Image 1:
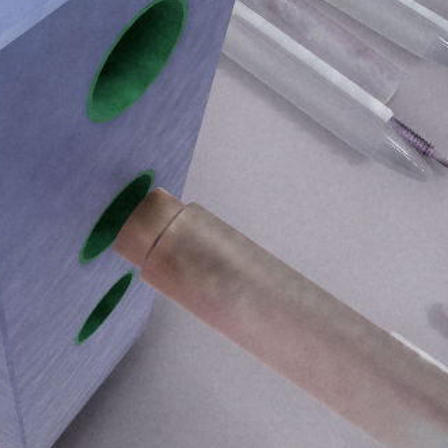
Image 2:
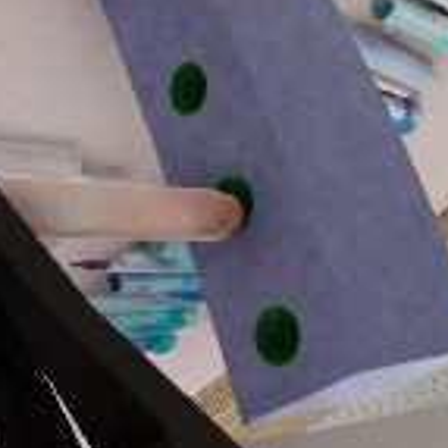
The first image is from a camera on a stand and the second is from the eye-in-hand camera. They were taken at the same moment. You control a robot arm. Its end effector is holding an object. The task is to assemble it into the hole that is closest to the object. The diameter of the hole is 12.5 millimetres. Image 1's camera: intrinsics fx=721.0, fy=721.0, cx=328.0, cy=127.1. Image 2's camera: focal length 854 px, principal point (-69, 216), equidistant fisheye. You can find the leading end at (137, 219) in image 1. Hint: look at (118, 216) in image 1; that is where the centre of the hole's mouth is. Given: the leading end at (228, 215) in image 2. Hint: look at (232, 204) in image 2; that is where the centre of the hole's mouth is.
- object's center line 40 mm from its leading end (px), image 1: (418, 411)
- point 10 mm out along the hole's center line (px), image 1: (184, 262)
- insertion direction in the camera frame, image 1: [-0.83, -0.55, 0.08]
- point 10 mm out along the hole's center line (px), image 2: (200, 203)
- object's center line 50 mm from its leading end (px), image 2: (36, 208)
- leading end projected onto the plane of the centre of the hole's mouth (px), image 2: (236, 216)
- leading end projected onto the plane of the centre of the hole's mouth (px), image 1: (119, 206)
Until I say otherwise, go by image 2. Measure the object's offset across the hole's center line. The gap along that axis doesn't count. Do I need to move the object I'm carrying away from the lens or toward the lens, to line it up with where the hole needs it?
I need to move it away from the lens.
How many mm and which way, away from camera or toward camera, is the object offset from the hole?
1.5 mm toward the camera.
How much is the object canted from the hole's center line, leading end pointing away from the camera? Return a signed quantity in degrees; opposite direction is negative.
-1
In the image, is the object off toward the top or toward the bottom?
Bottom
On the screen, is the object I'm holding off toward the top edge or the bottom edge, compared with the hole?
bottom
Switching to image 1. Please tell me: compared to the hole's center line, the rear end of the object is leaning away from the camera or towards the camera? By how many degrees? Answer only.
away, 1 deg
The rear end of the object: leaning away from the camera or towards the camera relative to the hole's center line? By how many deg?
away, 1 deg
